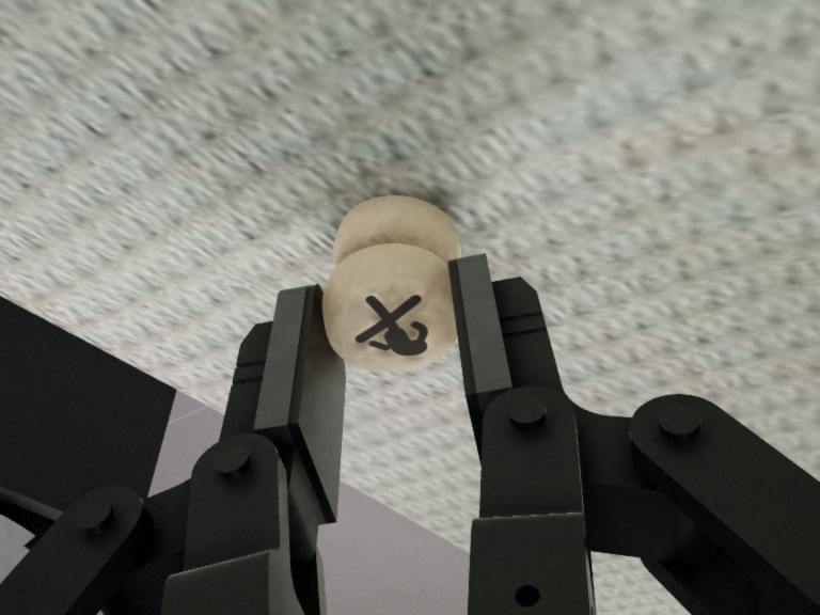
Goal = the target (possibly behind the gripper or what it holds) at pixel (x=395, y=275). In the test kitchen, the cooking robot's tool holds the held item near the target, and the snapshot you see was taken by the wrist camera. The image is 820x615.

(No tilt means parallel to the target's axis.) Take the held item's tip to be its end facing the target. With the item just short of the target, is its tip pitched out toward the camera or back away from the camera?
Back away from the camera

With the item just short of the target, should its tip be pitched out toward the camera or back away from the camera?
Out toward the camera

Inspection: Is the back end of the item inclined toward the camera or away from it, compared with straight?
The back end is inclined 8.1° toward the camera.

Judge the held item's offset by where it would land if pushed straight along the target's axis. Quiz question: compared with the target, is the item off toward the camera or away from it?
Toward it

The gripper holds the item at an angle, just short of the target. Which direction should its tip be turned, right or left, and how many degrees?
Right, 6.8 degrees

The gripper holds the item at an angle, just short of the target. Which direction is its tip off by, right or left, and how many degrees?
Left, 6.8 degrees

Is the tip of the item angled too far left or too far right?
Too far left
